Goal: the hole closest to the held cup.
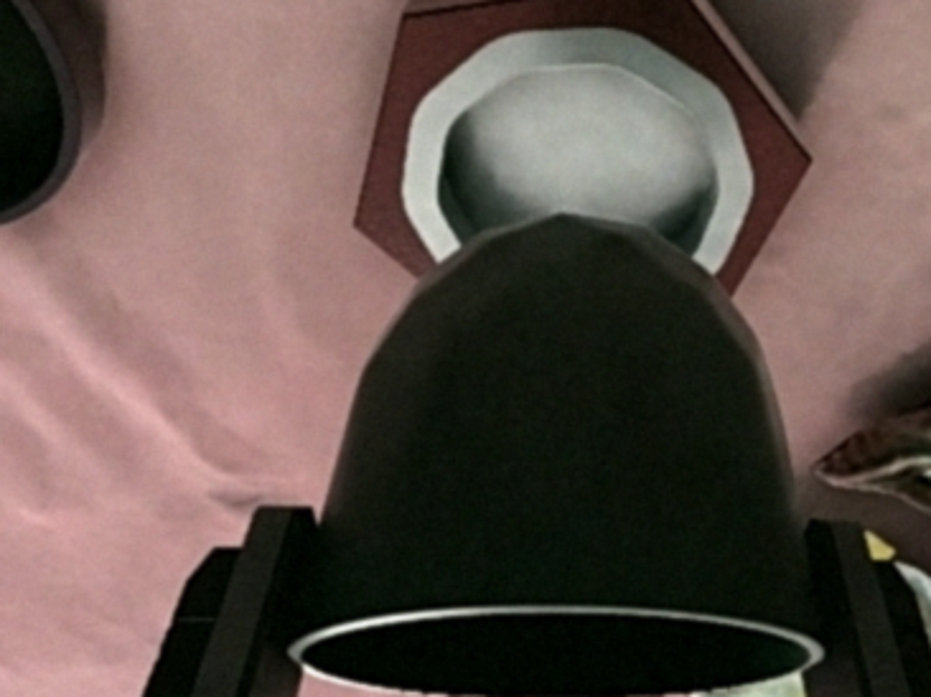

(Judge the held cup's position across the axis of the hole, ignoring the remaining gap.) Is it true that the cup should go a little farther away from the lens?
No
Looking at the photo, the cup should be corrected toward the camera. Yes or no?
Yes
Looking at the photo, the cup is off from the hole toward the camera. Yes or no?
No
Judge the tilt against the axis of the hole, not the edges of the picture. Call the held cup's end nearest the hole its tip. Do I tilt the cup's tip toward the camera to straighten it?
No.
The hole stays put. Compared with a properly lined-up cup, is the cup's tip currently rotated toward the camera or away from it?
The tip is rotated 19° toward the camera.
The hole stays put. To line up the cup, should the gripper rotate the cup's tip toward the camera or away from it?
Rotate the tip 19° away from the camera.
